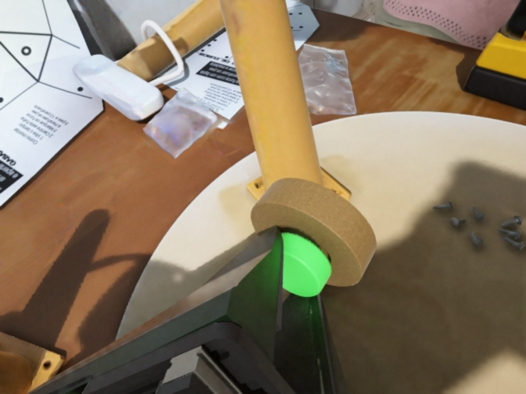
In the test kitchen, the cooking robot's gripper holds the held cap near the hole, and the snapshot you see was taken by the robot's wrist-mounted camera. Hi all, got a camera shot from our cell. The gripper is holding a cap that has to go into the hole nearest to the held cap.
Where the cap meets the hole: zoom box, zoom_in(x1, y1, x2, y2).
zoom_in(240, 170, 380, 310)
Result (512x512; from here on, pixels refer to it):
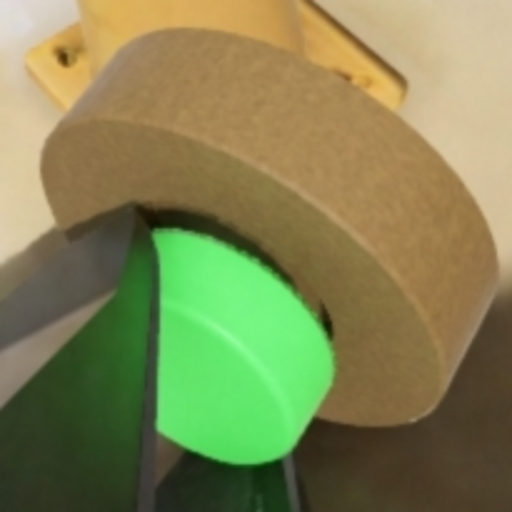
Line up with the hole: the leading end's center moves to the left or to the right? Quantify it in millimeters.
left, 2.6 mm
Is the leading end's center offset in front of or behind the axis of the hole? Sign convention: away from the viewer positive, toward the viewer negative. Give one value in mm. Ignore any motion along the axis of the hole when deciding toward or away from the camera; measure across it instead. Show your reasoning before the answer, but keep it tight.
Leading end at (223, 319), hole at (225, 282)
Gap along the axis ≈ 8.2 mm
Pushed straight in, it lands at (252, 274)
Its miss has a component of 21.4 px toward the viewer
Scale that way ≈ 3.0 px/mm
Offset = 21.4 / 3.0 = 7.1 mm
So: -7.1
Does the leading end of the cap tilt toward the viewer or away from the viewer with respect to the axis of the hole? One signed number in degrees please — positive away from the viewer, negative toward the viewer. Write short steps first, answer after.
If it were straight, the cap would be seen about 67° from end-on
It's seen about 59° from end-on
Its back end leans 67 - 59 = 8° toward the viewer, so its leading end points away from the viewer
So: +8
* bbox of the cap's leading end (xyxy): [120, 228, 334, 405]
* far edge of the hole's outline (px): (201, 321)
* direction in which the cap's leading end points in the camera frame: [0.55, -0.61, 0.58]
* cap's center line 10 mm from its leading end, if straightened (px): (185, 378)
